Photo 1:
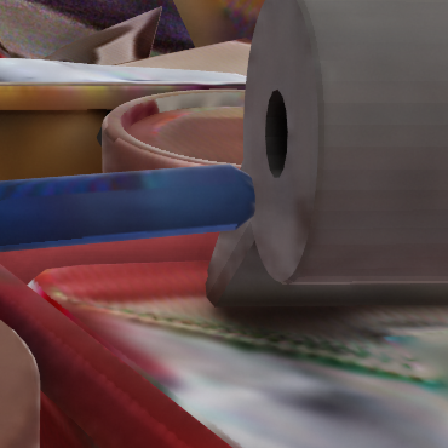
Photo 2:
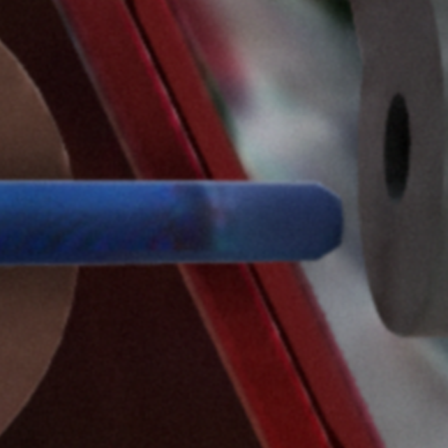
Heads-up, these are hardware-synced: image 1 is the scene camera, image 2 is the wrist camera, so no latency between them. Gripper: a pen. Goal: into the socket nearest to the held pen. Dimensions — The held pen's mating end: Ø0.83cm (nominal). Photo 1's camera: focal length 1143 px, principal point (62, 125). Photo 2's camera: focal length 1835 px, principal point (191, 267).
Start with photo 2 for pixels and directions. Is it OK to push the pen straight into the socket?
No. Tilt the pen's tail end 5° closer to the camera, pivoting on its leading end. Move the pen 7.2 mm up in the image and 5.3 mm closer to the camera. Then push it straight in.
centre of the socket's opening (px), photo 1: (276, 133)
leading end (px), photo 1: (250, 195)
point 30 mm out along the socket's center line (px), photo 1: (32, 133)
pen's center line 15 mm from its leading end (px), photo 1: (124, 205)
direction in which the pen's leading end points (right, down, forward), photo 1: [1.00, -0.08, 0.06]
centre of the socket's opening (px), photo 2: (396, 148)
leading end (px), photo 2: (339, 221)
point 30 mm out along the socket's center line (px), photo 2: (88, 144)
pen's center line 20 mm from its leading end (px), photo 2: (140, 222)
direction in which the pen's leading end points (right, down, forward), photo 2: [1.00, -0.01, 0.04]
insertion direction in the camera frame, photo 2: [0.99, 0.01, 0.12]
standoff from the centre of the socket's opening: 4.4 mm
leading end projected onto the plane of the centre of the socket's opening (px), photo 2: (383, 221)
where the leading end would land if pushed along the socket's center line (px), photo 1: (287, 195)
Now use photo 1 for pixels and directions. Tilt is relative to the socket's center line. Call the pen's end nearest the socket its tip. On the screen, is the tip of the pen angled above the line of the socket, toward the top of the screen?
Yes
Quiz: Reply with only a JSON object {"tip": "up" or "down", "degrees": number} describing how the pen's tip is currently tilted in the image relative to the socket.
{"tip": "up", "degrees": 5}
